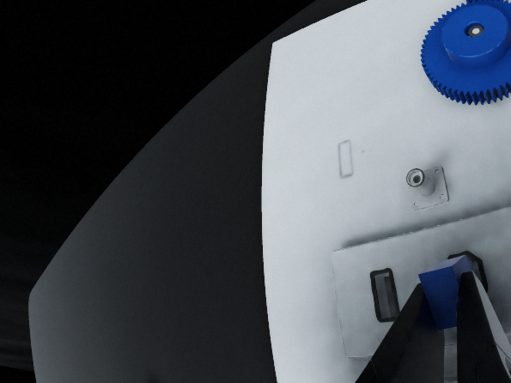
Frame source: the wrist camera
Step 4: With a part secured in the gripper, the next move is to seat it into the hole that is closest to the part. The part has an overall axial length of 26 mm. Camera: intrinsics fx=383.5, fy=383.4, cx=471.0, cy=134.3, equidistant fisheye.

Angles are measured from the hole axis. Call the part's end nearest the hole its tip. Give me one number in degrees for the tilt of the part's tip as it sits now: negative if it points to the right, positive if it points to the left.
-2°

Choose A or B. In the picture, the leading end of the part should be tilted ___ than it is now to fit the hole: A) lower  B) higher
A

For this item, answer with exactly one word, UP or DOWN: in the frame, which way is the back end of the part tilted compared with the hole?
DOWN
